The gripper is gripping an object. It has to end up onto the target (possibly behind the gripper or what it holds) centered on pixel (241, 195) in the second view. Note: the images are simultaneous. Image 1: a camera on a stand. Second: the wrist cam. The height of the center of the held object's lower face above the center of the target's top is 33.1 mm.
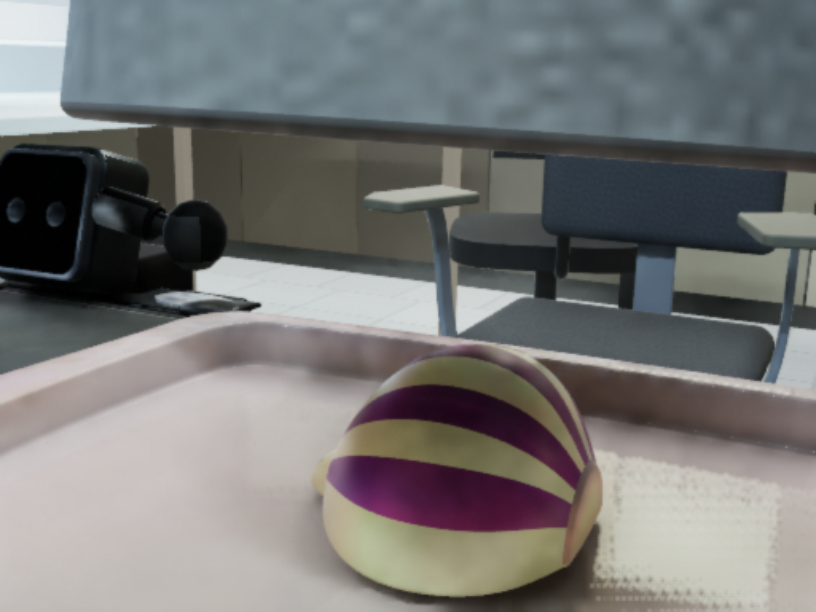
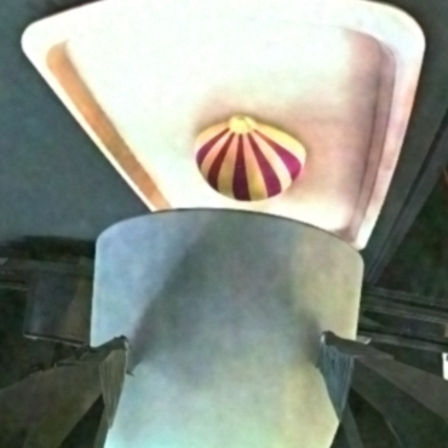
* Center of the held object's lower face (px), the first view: (491, 151)
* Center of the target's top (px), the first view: (475, 354)
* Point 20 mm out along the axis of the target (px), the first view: (479, 234)
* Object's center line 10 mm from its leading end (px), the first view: (496, 85)
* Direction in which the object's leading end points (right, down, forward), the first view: [-0.07, 0.98, 0.17]
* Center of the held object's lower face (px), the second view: (229, 259)
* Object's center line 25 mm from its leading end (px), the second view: (225, 310)
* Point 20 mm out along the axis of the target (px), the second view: (235, 232)
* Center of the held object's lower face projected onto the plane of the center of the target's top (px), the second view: (240, 197)
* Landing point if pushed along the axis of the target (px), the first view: (483, 357)
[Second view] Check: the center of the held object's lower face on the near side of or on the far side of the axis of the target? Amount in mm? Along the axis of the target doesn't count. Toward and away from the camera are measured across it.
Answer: 2 mm to the far side
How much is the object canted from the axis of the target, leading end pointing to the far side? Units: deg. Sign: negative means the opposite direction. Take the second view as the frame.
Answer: 0
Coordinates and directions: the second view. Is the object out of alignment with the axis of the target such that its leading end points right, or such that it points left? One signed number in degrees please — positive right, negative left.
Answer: -5
